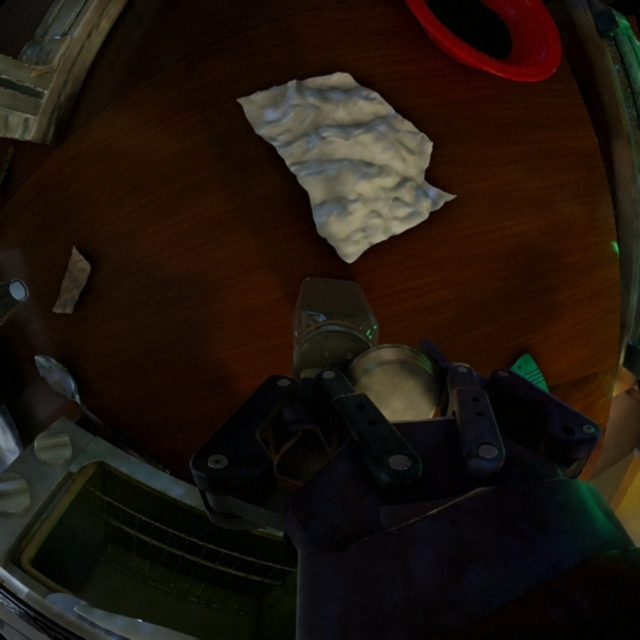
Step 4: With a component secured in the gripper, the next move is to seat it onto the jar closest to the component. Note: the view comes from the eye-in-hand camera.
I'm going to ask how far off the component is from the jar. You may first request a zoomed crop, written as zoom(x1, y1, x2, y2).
zoom(250, 260, 520, 530)
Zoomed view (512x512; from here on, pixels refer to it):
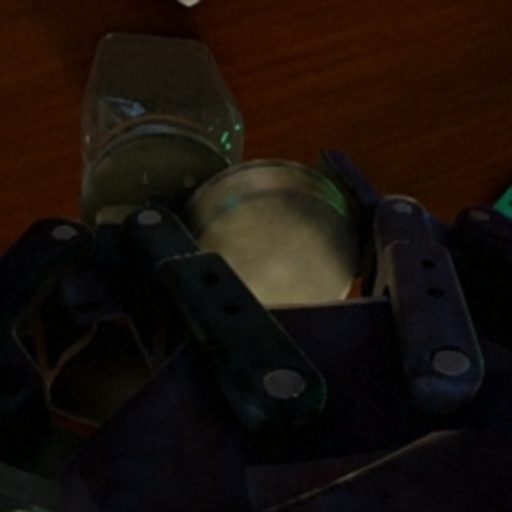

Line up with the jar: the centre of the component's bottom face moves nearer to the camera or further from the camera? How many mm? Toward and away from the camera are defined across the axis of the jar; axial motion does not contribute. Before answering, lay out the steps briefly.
Leading end at (265, 242), jar at (164, 217)
Gap along the axis ≈ 2.5 mm
Pushed straight on, it lands at (263, 238)
Its miss has a component of 48.9 px further from the camera
Scale that way ≈ 3.5 px/mm
Offset = 48.9 / 3.5 = 14.0 mm
So: Nearer, 14.0 mm

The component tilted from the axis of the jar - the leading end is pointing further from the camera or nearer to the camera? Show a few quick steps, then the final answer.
If it were straight, the component would be seen about 33° from end-on
It's seen about 37° from end-on
Its back end leans 37 - 33 = 4° further from the camera, so its leading end points nearer to the camera
So: Nearer

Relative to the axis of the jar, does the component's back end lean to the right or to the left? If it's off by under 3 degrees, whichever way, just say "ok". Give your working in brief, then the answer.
Leading end at (265, 242)
10 mm back along its center line: (273, 266)
If it were straight, that would be at (274, 263)
The difference has a component of 1.7 px to the left
At about 4.27 px/mm, that's 1.7 / 4.27 = 0.4 mm
Its back end leans asin(0.4 / 10) = 2° that way, so its leading end points to the right
So: ok

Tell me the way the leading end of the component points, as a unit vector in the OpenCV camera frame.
[0.00, -0.38, 0.93]

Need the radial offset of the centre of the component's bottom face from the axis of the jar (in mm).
25.9 mm
